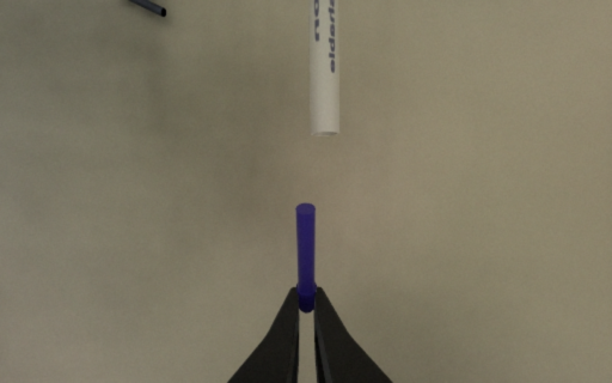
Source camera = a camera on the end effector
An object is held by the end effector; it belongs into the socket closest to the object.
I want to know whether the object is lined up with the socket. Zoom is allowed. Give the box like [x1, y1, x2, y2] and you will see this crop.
[210, 70, 450, 310]
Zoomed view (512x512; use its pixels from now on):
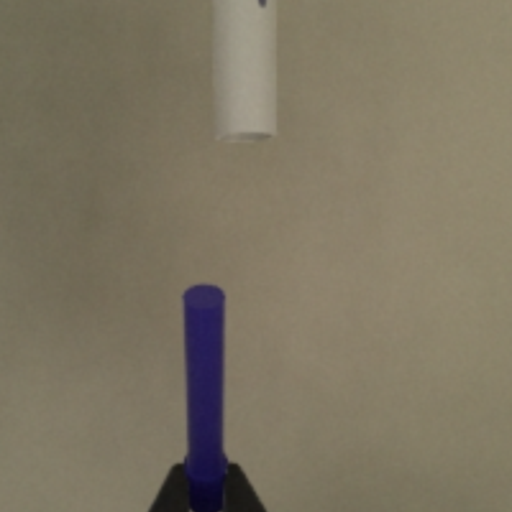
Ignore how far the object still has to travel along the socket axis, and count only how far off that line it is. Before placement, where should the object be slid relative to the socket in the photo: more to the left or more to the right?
It should be slid more to the right.
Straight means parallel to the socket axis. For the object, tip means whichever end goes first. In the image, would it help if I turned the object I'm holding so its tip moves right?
No
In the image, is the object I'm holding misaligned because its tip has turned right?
Yes
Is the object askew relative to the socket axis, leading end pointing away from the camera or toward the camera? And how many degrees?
toward, 28°
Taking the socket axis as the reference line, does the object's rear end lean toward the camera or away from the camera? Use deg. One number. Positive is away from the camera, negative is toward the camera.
28
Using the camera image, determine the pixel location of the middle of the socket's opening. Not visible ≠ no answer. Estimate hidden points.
(245, 137)
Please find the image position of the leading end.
(203, 296)
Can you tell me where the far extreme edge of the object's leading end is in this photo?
(204, 284)
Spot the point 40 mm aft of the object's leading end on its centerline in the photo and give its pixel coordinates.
(205, 474)
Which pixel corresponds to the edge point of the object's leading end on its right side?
(225, 296)
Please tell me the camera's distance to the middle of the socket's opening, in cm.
7.2 cm
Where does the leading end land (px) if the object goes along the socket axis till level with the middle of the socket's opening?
(200, 141)
